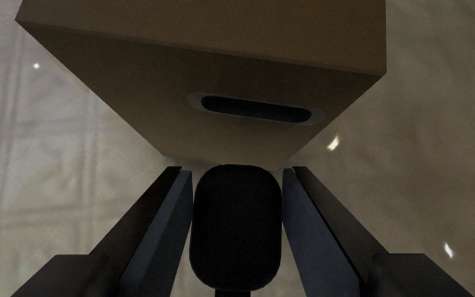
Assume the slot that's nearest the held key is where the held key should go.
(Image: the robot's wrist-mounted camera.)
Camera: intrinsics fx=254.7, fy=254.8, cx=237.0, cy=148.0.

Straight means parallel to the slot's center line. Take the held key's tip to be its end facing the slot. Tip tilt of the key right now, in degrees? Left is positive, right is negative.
+4°
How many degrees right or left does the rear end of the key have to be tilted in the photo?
4° left.
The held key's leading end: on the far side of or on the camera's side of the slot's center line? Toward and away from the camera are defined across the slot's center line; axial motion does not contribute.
Far side
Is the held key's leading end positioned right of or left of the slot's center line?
Left
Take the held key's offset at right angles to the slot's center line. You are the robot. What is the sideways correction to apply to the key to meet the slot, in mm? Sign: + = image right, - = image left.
+2.3 mm
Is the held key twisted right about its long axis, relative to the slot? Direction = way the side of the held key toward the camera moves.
No
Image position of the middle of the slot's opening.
(255, 110)
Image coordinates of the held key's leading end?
(240, 165)
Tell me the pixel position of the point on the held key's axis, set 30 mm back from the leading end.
(234, 266)
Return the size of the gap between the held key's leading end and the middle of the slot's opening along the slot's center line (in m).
0.0107 m
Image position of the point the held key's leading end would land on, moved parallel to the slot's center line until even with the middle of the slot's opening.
(244, 133)
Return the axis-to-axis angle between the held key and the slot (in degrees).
4 deg
